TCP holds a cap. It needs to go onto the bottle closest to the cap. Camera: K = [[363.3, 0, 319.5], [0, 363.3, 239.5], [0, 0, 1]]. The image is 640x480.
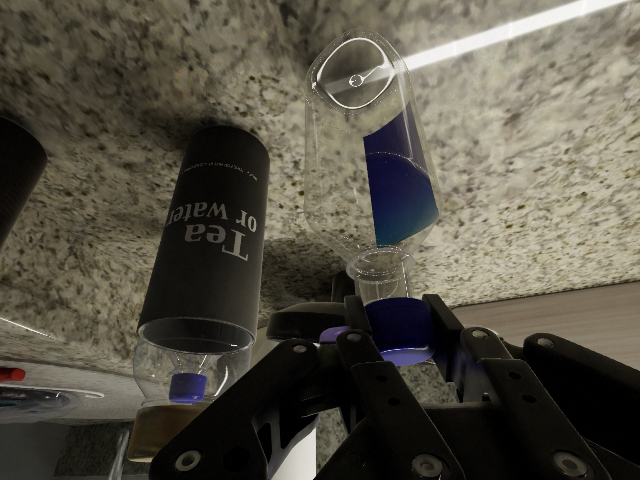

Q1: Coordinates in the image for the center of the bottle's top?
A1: (385, 309)
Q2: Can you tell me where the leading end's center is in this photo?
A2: (394, 311)
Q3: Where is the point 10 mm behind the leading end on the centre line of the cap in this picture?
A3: (397, 334)
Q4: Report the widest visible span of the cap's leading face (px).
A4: 70 px
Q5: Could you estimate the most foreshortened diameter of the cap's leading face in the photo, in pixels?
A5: 27 px
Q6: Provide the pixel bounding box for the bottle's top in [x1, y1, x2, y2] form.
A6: [356, 296, 414, 319]
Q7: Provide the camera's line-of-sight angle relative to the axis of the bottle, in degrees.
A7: 67.6 degrees
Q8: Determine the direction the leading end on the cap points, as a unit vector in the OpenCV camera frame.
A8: [-0.02, -0.83, 0.56]
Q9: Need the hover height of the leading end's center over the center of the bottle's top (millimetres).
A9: 2 mm
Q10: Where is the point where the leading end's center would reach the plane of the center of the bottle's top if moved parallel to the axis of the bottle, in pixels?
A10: (393, 306)
